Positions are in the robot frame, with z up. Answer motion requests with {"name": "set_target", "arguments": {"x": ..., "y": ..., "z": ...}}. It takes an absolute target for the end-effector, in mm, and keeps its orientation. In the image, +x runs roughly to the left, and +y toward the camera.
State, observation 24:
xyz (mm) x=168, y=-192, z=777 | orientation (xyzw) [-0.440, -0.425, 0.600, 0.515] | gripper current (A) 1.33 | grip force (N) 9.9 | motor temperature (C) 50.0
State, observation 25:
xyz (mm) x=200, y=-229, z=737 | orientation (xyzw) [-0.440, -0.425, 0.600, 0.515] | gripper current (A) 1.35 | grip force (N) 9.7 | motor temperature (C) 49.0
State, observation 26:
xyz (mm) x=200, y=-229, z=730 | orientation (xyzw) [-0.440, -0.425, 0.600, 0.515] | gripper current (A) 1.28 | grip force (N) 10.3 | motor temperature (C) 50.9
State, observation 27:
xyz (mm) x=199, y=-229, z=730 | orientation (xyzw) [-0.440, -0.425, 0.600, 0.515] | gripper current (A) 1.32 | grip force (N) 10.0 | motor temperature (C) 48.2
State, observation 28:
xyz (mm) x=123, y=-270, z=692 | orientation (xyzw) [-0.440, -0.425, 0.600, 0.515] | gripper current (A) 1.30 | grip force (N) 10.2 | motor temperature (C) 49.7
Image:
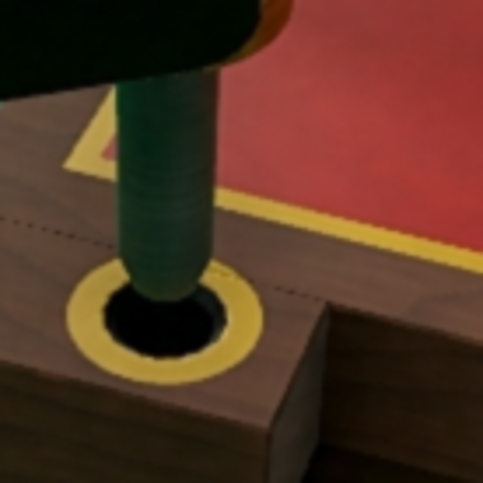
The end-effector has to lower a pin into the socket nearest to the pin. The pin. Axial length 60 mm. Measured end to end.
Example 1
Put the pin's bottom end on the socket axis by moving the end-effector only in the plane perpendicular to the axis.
{"name": "set_target", "arguments": {"x": 123, "y": -274, "z": 692}}
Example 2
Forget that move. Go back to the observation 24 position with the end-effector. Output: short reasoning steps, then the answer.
Now at x=123, y=-270, z=692
Move by x=45, y=78, z=85
x: 123 + 45 = 168
y: -270 + 78 = -192
z: 692 + 85 = 777
Final answer: {"name": "set_target", "arguments": {"x": 168, "y": -192, "z": 777}}
